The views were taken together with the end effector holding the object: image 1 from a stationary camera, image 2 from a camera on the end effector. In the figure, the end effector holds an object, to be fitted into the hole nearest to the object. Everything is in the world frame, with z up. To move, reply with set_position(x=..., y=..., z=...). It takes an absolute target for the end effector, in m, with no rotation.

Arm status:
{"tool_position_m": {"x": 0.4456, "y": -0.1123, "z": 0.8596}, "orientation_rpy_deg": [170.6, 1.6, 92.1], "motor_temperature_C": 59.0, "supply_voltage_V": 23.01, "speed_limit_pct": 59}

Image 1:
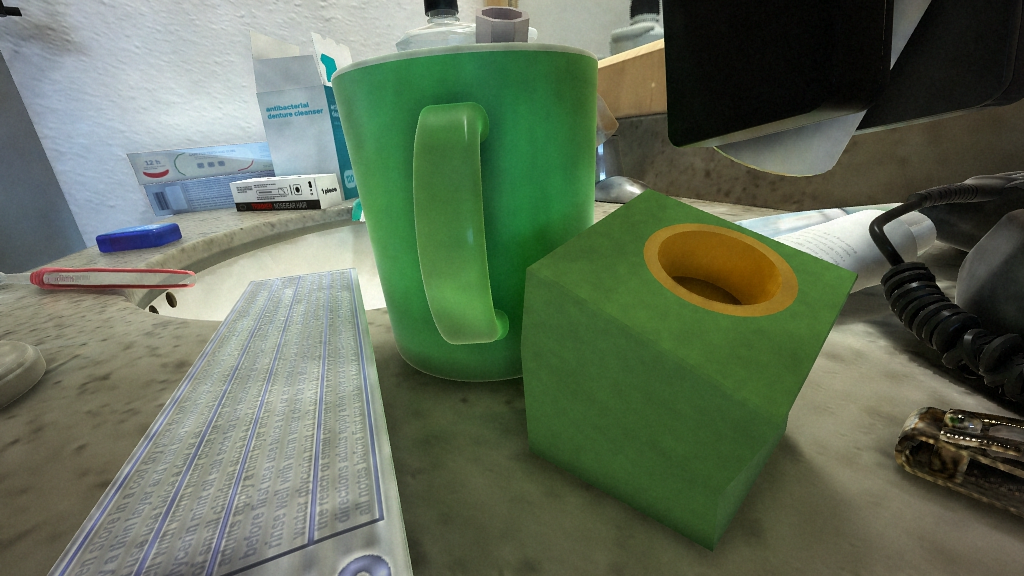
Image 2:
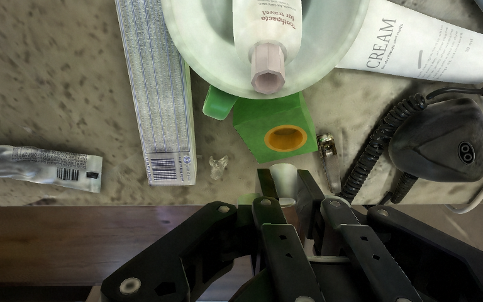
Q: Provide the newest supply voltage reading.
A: 23.01 V

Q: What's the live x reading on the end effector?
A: 0.4456 m

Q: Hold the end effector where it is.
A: set_position(x=0.4456, y=-0.1123, z=0.8596)
